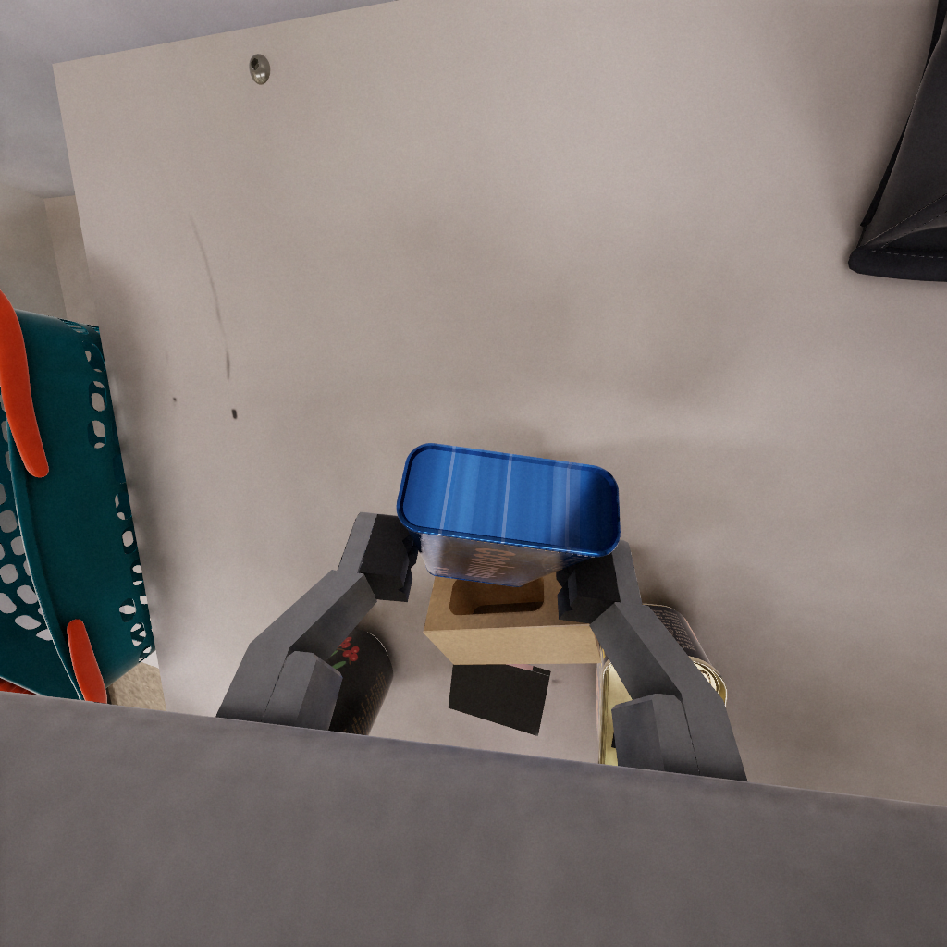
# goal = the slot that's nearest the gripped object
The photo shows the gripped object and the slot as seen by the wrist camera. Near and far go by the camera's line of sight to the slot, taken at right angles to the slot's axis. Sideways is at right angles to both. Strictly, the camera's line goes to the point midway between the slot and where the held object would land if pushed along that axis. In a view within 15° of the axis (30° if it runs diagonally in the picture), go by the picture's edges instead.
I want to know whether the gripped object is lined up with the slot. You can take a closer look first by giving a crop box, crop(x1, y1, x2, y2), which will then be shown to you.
crop(270, 410, 570, 710)
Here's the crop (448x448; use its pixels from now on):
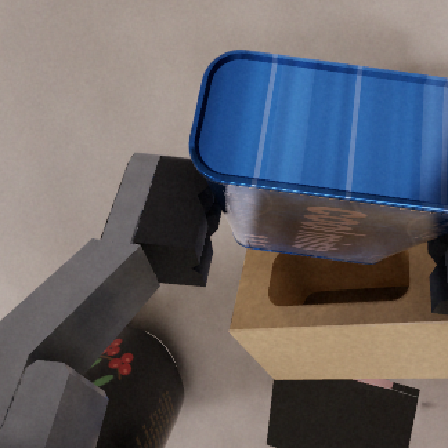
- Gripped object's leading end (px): (311, 222)
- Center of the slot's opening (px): (337, 272)
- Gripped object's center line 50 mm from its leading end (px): (333, 180)
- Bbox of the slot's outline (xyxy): [265, 237, 410, 307]
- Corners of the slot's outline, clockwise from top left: (275, 249), (408, 237), (410, 299), (265, 307)
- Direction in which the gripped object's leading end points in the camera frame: [-0.06, 0.37, 0.93]
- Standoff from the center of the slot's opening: 22.1 mm
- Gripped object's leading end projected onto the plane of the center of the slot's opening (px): (336, 266)
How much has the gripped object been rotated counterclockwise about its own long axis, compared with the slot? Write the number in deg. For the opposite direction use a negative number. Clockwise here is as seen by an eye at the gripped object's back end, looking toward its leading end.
-4
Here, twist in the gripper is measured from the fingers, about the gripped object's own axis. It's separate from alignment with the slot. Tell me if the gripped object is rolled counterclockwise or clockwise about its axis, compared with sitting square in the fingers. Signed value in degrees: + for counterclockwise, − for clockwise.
-1
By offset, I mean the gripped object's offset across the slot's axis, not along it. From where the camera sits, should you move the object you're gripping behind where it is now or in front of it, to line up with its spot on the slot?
In front
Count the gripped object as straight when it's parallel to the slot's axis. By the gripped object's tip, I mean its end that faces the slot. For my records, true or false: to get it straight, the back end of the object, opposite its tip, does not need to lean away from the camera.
False
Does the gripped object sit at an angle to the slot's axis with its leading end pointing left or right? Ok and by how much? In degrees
Left, 8°
